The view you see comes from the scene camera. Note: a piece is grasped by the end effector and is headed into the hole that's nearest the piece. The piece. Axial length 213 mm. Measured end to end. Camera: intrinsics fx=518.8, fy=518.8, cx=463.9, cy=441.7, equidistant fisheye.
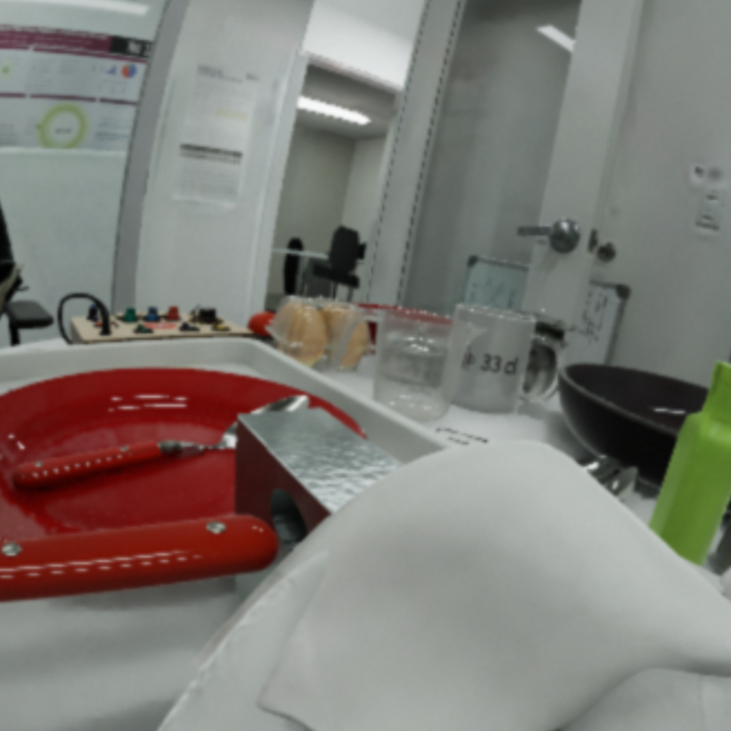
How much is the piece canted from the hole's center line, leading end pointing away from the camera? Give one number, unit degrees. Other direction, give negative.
2
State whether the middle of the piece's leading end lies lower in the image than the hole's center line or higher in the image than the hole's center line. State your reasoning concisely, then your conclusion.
Leading end at (275, 538), hole at (288, 522)
Gap along the axis ≈ 5.3 mm
Pushed straight in, it lands at (293, 534)
Its miss has a component of 13.2 px down in the image
Scale that way ≈ 3.76 px/mm
Offset = 13.2 / 3.76 = 3.5 mm
Answer: Lower
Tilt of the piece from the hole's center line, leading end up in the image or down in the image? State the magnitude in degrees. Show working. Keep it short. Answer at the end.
Leading end at (275, 538)
50 mm back along its center line: (84, 562)
If it were straight, that would be at (87, 577)
The difference has a component of 14.3 px up in the image
At about 4.49 px/mm, that's 14.3 / 4.49 = 3.2 mm
Its tail end leans asin(3.2 / 50) = 4° that way, so its leading end points down in the image
Answer: Down, 4 degrees
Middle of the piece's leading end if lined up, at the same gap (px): (270, 525)
